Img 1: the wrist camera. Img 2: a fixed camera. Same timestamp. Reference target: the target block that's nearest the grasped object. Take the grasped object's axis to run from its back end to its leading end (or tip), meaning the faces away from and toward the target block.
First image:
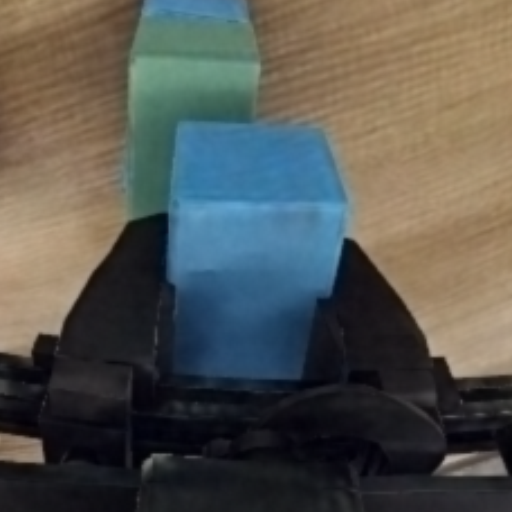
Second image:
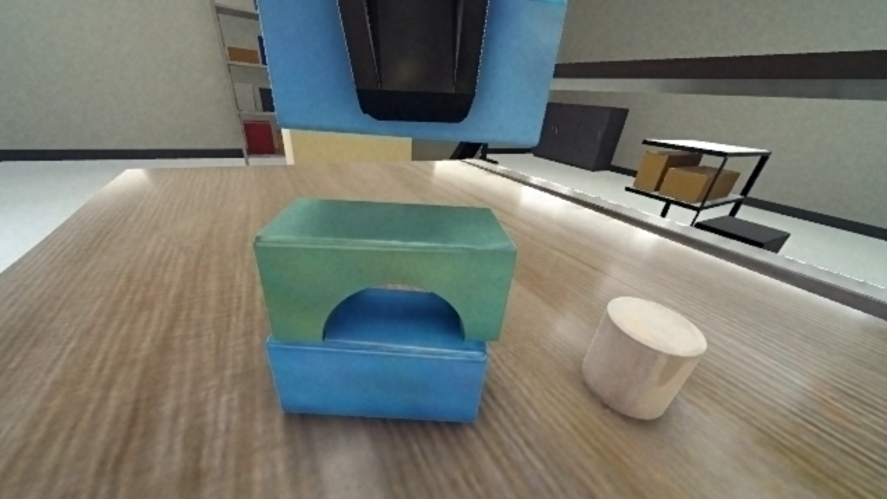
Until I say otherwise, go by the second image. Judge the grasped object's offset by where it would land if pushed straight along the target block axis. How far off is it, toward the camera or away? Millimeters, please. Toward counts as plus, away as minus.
-12.3 mm
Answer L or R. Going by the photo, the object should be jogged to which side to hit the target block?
L
